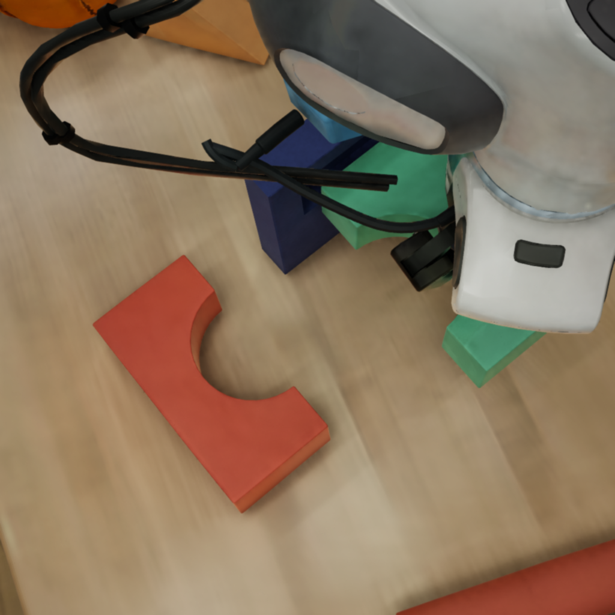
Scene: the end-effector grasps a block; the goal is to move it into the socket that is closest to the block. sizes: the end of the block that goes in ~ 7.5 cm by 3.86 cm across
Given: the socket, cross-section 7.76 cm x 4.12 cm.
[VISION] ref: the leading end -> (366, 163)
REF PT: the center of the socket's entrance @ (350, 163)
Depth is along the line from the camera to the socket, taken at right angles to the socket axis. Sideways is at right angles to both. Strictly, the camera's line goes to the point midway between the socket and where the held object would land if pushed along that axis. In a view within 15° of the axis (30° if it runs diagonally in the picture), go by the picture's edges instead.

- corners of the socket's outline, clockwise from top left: (299, 185), (398, 109), (398, 142), (304, 215)
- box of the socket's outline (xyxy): [299, 109, 398, 215]
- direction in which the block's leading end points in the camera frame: [-0.63, -0.73, 0.27]
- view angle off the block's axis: 71.0°
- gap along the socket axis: 2 mm
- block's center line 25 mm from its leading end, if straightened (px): (392, 190)
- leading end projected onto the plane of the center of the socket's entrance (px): (364, 161)
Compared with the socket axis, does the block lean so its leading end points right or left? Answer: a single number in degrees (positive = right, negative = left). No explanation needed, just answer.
1.2
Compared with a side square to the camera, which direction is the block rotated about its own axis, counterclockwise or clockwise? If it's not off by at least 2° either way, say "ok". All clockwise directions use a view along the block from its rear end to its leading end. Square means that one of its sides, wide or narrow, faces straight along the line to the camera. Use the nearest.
clockwise
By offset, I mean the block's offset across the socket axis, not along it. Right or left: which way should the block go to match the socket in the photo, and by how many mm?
Left, 7 mm
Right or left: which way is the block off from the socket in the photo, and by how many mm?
Right, 7 mm
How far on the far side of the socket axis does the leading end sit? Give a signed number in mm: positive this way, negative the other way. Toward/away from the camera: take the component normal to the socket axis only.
14
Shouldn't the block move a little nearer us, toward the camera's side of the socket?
Yes
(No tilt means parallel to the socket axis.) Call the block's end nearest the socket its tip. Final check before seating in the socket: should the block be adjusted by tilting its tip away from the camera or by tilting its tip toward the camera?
It should be adjusted by tilting its tip 2.3° away from the camera.
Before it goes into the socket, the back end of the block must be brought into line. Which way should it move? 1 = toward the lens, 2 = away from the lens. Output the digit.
1
